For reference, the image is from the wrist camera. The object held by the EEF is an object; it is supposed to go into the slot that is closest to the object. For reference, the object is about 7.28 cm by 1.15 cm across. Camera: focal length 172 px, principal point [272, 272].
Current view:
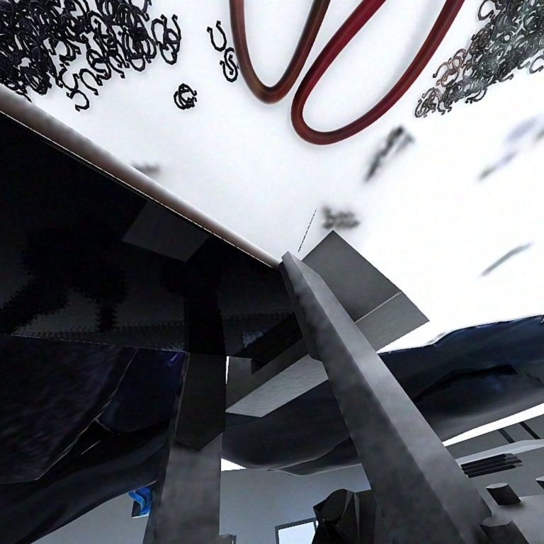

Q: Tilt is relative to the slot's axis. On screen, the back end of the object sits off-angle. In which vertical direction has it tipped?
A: Down
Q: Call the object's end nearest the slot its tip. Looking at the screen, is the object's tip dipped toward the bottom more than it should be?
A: No
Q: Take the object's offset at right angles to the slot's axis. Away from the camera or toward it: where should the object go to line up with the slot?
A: Away from it
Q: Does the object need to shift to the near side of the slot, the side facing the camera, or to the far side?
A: far
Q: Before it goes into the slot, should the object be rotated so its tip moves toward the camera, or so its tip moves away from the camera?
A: It should be rotated so its tip moves toward the camera.
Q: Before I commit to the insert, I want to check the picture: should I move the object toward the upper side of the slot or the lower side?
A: Move it toward the lower side in the picture.
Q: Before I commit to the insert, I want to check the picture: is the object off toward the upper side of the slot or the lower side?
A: It's off toward the upper side in the picture.
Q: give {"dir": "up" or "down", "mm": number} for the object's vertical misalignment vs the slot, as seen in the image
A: {"dir": "up", "mm": 11.7}
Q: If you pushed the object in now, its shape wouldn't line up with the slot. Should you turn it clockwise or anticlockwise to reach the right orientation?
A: Turn it anticlockwise.
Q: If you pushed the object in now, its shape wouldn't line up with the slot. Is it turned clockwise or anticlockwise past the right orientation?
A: It's turned clockwise past it.
